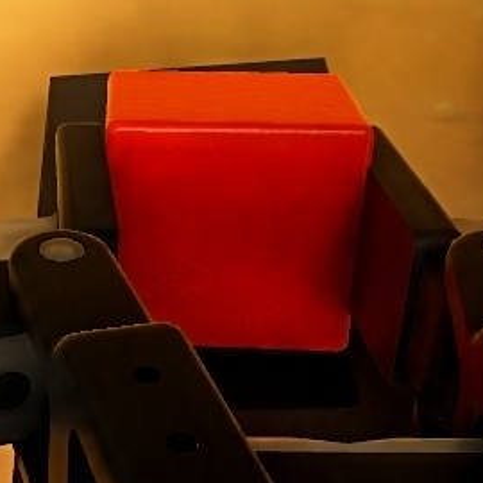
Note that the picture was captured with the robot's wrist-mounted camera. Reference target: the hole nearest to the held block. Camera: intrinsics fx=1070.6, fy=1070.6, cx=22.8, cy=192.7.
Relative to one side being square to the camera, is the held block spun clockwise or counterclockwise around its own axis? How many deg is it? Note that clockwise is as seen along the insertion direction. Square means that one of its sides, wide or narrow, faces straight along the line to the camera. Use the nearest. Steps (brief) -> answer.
Across its leading end, its midline runs from (102, 304) to (332, 312)
Square to the camera, that would run from (103, 297) to (334, 318)
So it's rolled about 6° counterclockwise
So: 6 deg counterclockwise
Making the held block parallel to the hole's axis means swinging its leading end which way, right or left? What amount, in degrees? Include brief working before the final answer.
Leading end at (216, 308)
30 mm back along its center line: (229, 130)
If it were straight, that would be at (213, 157)
The difference has a component of 17.1 px right
At about 7.05 px/mm, that's 17.1 / 7.05 = 2.4 mm
Its rear end leans asin(2.4 / 30) = 5° that way, so its leading end points left
So: 5 deg right
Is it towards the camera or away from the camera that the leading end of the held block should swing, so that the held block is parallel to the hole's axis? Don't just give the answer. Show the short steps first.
If it were straight, the held block would be seen about 45° from end-on
It's seen about 61° from end-on
Its rear end leans 61 - 45 = 16° away from the camera, so its leading end points towards the camera
So: Away
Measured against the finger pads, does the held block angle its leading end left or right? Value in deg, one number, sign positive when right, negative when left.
1
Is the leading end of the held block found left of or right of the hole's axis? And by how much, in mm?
0.6 mm right
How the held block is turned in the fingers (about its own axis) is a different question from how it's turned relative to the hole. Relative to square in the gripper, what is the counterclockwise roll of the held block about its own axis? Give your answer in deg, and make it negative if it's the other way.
-4
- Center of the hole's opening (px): (213, 336)
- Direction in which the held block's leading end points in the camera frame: [0.01, 0.92, 0.40]
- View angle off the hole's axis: 43 deg
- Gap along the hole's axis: 6.8 mm
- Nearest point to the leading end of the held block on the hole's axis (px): (213, 307)
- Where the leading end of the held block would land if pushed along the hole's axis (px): (217, 337)
